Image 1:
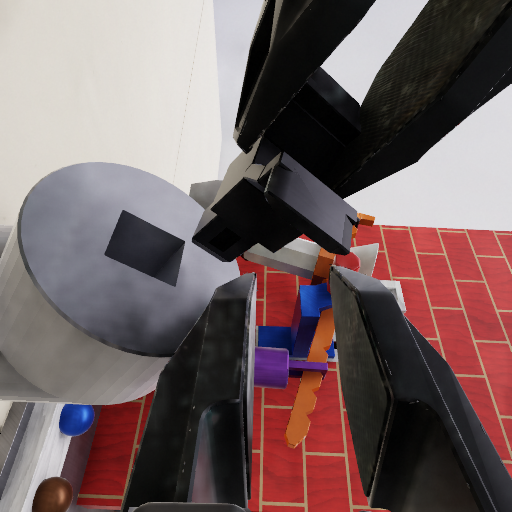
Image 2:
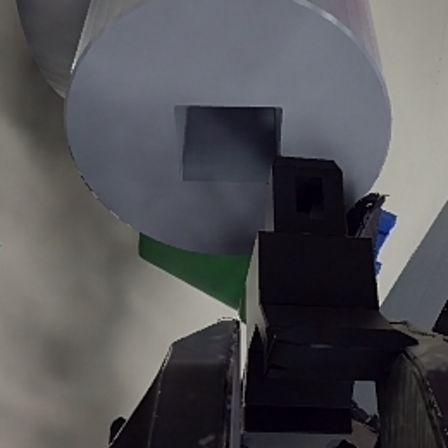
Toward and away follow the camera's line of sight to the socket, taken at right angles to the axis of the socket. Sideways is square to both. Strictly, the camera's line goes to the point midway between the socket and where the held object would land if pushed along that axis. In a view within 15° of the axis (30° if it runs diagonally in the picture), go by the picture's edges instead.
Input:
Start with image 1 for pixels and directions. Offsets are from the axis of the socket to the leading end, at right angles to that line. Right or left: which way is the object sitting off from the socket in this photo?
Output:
right
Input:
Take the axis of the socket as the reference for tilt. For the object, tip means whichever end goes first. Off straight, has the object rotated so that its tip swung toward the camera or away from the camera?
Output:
Away from the camera
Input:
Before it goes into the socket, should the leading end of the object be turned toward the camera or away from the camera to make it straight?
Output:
toward
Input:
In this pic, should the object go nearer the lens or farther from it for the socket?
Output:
Nearer
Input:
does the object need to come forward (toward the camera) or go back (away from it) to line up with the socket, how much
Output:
forward, 7 mm
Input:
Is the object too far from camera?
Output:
Yes
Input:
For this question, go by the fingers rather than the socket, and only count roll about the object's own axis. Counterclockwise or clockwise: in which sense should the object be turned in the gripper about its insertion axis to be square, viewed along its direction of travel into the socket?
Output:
Counterclockwise
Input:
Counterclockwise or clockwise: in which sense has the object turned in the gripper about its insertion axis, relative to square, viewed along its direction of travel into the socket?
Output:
Clockwise
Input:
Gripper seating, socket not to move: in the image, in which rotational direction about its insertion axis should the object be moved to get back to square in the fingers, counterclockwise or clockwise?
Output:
Counterclockwise
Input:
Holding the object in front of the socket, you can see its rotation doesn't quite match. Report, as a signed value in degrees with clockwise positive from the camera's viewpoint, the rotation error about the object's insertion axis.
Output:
+6 degrees
